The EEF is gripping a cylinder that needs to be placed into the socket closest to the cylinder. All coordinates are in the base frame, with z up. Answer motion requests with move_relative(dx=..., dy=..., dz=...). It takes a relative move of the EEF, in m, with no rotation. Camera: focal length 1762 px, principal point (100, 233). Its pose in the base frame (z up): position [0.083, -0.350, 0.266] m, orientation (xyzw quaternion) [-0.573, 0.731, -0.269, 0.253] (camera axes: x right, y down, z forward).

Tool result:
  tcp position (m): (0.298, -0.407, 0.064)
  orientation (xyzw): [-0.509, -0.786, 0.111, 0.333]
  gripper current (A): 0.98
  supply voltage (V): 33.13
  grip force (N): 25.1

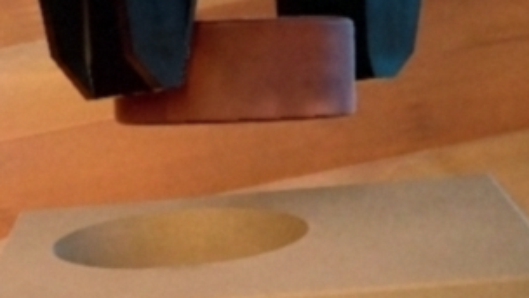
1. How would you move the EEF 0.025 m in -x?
move_relative(dx=-0.025, dy=0.000, dz=0.000)
